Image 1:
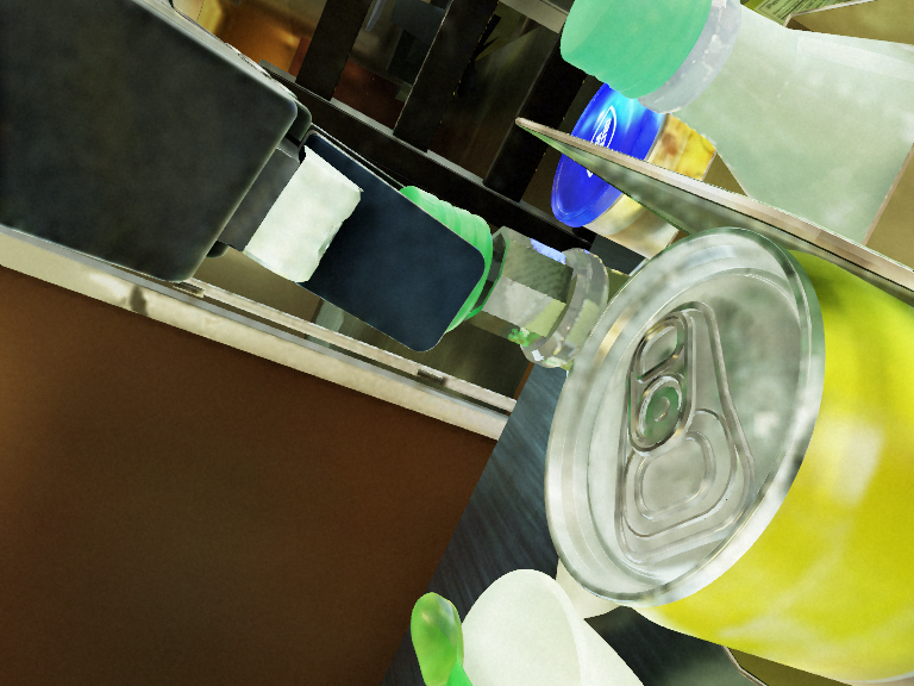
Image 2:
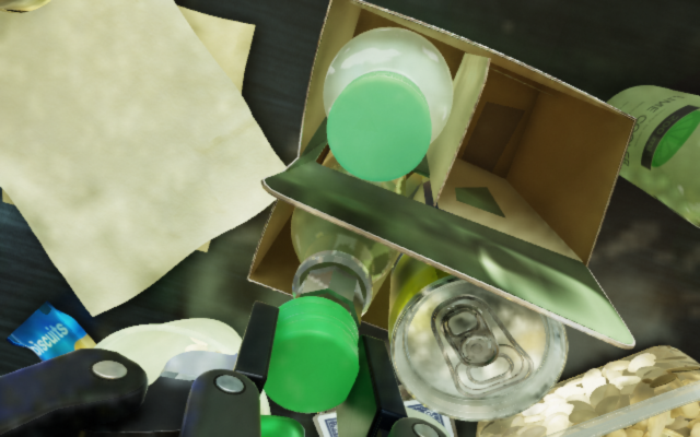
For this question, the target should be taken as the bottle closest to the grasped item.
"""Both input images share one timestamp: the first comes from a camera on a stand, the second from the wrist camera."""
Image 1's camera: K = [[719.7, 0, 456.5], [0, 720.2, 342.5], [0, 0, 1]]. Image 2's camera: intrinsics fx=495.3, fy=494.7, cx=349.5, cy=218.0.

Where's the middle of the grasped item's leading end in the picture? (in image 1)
(461, 279)

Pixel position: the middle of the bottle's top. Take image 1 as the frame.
(483, 273)

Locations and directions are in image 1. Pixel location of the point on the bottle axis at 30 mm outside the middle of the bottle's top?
(345, 211)

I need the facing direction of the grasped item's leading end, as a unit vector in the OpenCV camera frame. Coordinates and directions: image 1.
[0.84, 0.34, 0.42]

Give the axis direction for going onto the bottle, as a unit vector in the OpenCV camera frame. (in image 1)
[0.88, 0.36, 0.30]

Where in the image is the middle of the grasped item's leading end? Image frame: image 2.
(312, 333)

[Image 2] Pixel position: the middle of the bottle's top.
(324, 320)

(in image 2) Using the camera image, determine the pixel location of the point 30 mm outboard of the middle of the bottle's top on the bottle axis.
(304, 390)

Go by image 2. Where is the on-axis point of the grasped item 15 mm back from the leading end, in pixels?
(309, 367)

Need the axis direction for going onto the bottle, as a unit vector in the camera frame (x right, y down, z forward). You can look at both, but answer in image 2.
[0.10, -0.35, 0.93]

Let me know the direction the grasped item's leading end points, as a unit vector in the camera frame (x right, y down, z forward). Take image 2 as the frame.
[-0.02, -0.37, 0.93]

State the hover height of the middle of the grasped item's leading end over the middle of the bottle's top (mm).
3.2 mm

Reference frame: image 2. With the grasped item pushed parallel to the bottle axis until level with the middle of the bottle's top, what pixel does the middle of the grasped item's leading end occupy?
(313, 326)

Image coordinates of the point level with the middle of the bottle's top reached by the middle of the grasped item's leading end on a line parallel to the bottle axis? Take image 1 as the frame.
(474, 285)

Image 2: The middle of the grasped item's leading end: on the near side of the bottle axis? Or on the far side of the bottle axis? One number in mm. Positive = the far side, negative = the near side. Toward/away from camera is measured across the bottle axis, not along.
3.1

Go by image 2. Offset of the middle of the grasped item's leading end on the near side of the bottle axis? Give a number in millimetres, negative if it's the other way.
-3.1

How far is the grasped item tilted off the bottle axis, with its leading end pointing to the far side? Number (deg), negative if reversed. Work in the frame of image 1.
7
